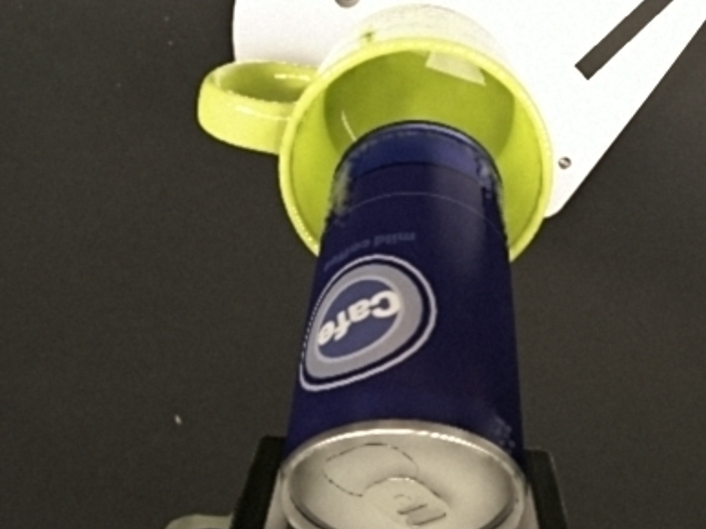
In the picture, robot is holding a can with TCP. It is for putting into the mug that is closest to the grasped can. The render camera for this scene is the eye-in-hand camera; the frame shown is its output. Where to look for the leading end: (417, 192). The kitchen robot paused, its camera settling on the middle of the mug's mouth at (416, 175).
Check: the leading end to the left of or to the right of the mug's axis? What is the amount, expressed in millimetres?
right, 1 mm
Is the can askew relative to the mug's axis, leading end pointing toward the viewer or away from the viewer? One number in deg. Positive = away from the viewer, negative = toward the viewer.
-16
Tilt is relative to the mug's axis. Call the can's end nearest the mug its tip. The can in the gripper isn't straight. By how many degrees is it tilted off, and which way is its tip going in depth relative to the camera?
16°, tip toward the camera
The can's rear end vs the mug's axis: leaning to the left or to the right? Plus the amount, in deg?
0°
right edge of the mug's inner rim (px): (543, 180)
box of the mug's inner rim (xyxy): [289, 50, 543, 289]
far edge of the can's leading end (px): (415, 257)
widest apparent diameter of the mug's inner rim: 254 px
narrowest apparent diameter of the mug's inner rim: 238 px
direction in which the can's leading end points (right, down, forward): [0.04, -0.66, 0.75]
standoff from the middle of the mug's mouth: 14 mm
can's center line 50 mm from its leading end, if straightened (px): (414, 265)
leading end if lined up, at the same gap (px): (415, 191)
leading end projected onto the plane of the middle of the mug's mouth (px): (417, 175)
